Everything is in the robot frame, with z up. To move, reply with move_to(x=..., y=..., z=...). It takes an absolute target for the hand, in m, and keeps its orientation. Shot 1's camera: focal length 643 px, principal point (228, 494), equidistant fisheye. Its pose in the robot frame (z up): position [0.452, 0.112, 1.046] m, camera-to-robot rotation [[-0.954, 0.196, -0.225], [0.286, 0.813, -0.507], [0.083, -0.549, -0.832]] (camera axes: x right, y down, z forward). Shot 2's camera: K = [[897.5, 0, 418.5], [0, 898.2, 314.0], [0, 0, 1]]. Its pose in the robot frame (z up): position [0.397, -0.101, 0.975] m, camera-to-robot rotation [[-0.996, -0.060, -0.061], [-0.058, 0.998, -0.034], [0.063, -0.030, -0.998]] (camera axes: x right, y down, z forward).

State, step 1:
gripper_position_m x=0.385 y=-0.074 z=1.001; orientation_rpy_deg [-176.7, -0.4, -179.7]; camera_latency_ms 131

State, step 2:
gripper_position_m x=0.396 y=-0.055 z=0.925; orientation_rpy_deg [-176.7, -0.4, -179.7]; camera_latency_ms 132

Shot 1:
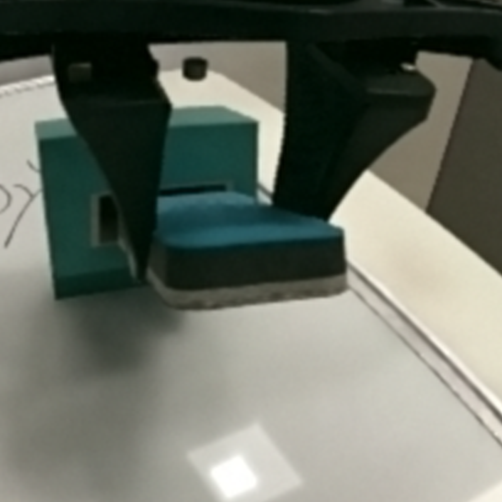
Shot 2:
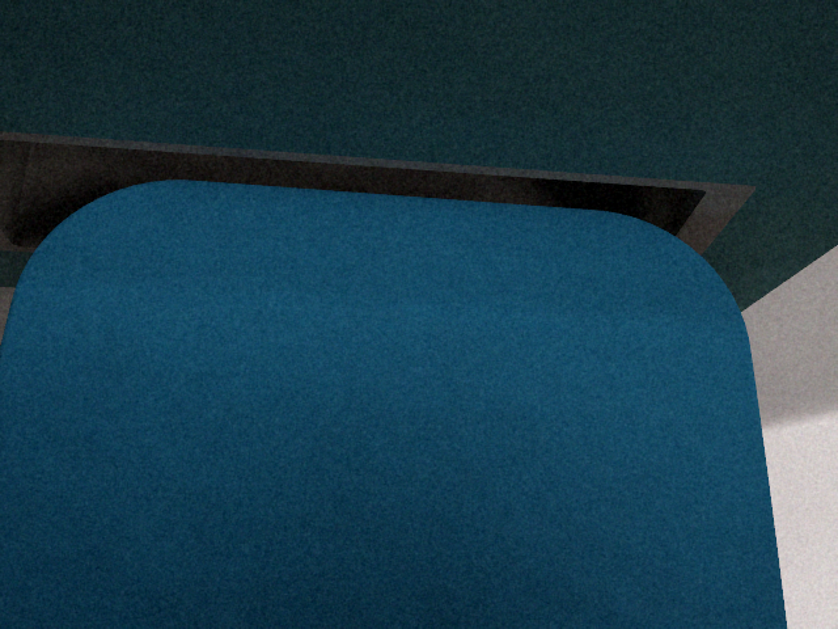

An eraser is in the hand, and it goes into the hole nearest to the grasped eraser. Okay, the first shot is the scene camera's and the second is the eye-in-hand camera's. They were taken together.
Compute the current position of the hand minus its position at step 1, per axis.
x=0.011 y=0.019 z=-0.076
